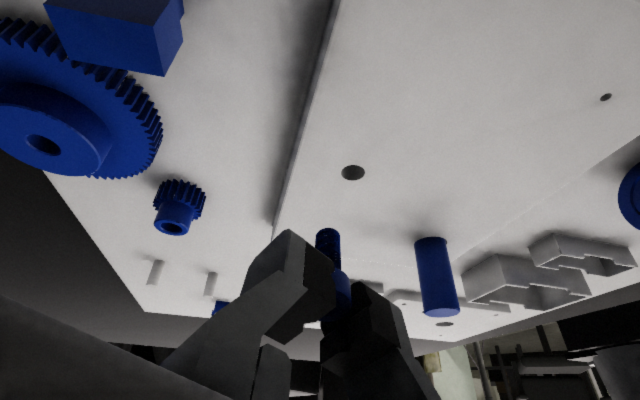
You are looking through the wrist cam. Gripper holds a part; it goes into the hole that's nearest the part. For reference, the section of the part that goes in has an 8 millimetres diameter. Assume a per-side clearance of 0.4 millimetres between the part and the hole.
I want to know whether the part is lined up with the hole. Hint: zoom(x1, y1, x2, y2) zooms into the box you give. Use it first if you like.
zoom(240, 130, 420, 310)
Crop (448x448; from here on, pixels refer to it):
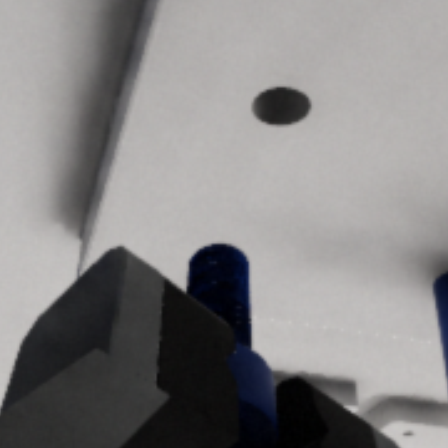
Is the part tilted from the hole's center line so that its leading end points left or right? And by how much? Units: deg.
Left, 1 deg
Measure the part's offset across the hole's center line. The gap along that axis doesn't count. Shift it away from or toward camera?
Away
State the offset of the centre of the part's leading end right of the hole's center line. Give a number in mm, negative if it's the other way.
-9
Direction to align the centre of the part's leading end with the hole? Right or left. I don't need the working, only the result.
Right
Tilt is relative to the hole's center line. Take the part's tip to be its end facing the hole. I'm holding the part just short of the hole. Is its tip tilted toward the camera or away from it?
Away from the camera.
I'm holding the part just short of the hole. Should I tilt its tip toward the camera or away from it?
Toward the camera.
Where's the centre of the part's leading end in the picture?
(218, 266)
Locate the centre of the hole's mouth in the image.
(280, 107)
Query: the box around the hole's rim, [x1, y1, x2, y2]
[251, 88, 310, 125]
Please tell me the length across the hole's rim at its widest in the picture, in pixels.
58 px
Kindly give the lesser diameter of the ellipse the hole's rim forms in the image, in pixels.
37 px
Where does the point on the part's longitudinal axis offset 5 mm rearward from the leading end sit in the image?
(218, 290)
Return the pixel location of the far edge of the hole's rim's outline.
(280, 125)
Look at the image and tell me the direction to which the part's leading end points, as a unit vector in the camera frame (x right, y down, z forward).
[0.03, -0.52, 0.85]
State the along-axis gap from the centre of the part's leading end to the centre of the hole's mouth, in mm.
29 mm
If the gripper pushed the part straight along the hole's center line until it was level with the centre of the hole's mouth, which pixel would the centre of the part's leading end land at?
(222, 99)
